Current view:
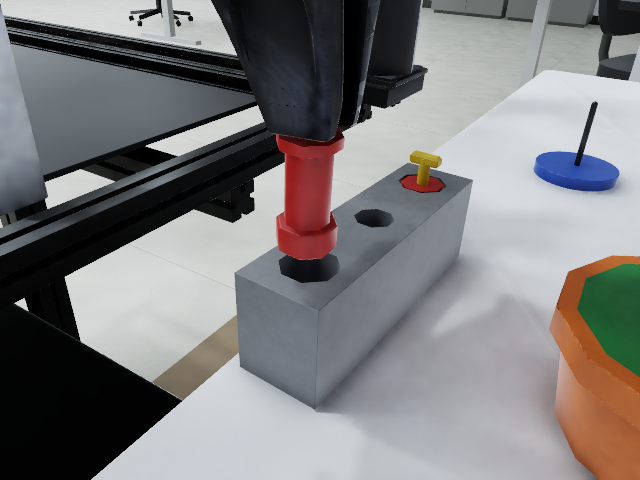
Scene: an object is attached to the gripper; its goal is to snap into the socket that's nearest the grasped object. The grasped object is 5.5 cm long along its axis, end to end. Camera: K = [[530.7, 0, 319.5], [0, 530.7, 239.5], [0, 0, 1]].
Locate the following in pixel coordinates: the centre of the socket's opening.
[309, 265]
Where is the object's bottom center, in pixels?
[305, 244]
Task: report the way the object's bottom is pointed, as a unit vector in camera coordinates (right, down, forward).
[-0.05, 0.82, 0.57]
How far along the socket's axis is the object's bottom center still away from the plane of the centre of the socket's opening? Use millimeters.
12.5 mm
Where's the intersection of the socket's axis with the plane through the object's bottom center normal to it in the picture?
[310, 234]
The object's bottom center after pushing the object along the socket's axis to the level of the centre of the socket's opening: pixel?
[305, 275]
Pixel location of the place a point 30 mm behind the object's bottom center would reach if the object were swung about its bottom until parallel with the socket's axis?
[307, 159]
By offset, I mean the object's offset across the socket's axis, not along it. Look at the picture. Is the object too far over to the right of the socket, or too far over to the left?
left
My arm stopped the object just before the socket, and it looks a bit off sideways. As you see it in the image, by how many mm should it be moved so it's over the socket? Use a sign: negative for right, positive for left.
-1.5 mm
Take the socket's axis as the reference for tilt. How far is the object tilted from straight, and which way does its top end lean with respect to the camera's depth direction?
5 degrees, top end toward the camera
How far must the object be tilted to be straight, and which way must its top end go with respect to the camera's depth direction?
5 degrees, top end away from the camera
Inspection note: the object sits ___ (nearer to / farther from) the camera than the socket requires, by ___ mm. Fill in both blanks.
Nearer to, 6.5 mm
